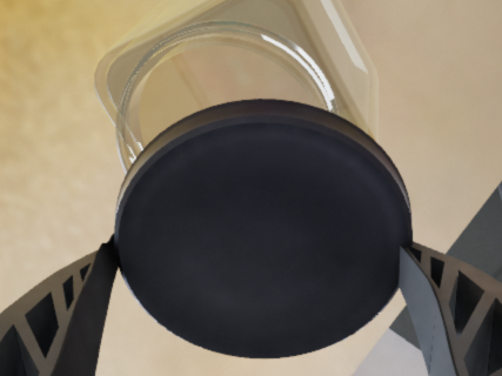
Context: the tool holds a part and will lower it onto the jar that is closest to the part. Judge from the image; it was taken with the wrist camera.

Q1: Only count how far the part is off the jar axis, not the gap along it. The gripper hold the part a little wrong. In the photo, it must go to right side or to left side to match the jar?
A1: Left side
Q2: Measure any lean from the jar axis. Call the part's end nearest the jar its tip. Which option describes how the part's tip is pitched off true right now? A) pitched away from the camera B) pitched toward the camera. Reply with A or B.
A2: B
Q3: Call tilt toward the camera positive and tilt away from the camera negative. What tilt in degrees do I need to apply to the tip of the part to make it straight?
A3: -3.8°
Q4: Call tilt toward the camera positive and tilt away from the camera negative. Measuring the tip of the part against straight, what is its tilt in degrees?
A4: +3.8°
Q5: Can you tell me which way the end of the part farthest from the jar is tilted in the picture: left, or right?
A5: Right
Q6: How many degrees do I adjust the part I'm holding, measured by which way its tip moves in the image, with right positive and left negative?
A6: 9.2°
